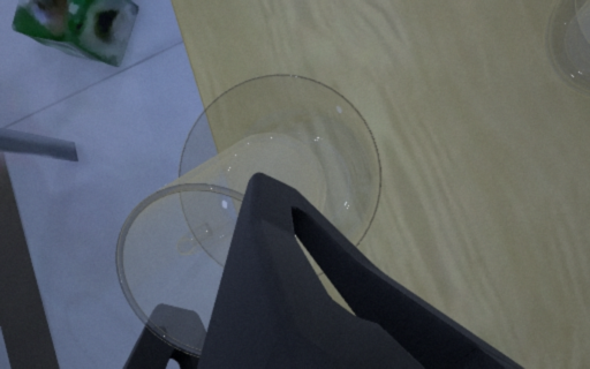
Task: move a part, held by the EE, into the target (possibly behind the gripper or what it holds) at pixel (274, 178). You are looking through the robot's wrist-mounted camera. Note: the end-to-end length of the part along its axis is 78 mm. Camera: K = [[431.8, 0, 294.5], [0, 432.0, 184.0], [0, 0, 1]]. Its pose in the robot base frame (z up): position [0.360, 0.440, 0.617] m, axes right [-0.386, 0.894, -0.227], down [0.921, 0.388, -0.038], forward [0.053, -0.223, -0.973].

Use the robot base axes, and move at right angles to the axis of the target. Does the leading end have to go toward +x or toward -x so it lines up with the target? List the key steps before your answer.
Move toward the bottom of the picture ≈ -3.0 mm, along [0.97, 0.24, 0.00]
Move further from the camera ≈ 5.2 mm, along [0.24, -0.97, 0.00]
x: -3.0 × 0.97 + 5.2 × 0.24 = -1.7 mm
=> -x
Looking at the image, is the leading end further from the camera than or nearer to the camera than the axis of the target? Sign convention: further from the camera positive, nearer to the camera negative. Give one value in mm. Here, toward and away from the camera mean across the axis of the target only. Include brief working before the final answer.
Leading end at (272, 184), target at (274, 178)
Gap along the axis ≈ 18.9 mm
Pushed straight in, it lands at (283, 186)
Its miss has a component of 10.6 px nearer to the camera
Scale that way ≈ 2.02 px/mm
Offset = 10.6 / 2.02 = 5.2 mm
=> -5.2
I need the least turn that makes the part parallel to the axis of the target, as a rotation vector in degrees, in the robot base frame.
[10, -19, 0]
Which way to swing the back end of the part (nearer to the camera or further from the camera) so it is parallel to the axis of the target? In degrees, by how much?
Further, 6°
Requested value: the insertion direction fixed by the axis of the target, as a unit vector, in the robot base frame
[0.00, 0.00, -1.00]
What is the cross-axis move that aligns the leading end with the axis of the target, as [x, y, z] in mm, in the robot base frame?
[-1.6, -5.8, 0.0]
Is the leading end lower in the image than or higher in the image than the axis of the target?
Lower
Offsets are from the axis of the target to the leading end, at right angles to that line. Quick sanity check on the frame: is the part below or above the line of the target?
Below
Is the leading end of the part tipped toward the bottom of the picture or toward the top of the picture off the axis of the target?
Up
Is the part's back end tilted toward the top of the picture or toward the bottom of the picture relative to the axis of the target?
Down
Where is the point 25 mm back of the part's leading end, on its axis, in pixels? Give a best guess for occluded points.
(258, 206)
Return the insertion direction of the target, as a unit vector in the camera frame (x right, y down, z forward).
[0.23, 0.04, 0.97]
